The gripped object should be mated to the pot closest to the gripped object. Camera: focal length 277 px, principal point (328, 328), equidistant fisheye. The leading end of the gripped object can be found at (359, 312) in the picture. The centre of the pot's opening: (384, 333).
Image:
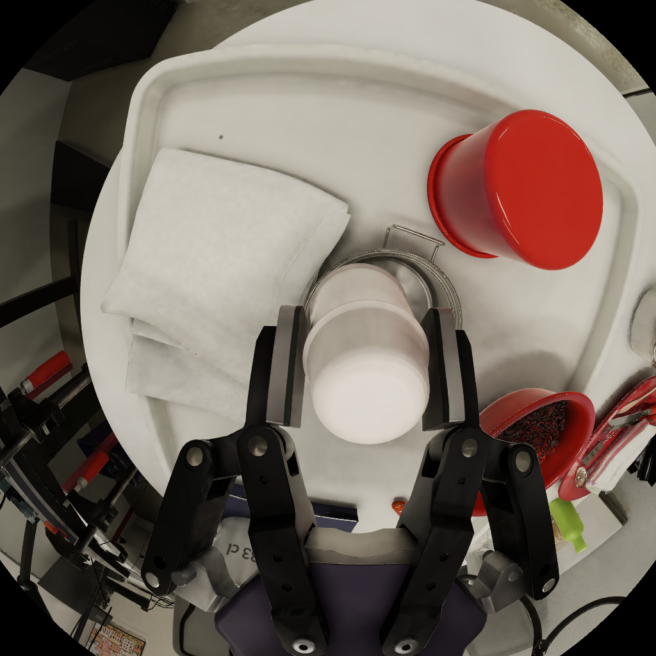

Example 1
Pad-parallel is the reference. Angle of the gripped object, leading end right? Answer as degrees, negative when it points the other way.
-1

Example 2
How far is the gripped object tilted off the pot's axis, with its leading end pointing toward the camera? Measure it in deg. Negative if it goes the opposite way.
-1

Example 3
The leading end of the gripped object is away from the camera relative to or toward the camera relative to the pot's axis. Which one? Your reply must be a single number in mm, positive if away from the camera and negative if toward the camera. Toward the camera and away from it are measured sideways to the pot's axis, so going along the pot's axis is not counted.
-26.0

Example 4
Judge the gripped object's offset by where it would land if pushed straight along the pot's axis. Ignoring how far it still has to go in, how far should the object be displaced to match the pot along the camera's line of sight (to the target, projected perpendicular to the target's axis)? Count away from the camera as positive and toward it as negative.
+26.0 mm
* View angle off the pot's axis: 24°
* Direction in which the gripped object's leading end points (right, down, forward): [0.06, -0.36, 0.93]
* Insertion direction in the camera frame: [0.06, -0.37, 0.93]
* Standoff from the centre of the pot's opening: 28.0 mm
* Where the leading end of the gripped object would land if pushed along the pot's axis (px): (357, 296)
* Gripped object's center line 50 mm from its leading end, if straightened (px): (367, 365)
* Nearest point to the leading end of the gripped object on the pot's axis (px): (391, 355)
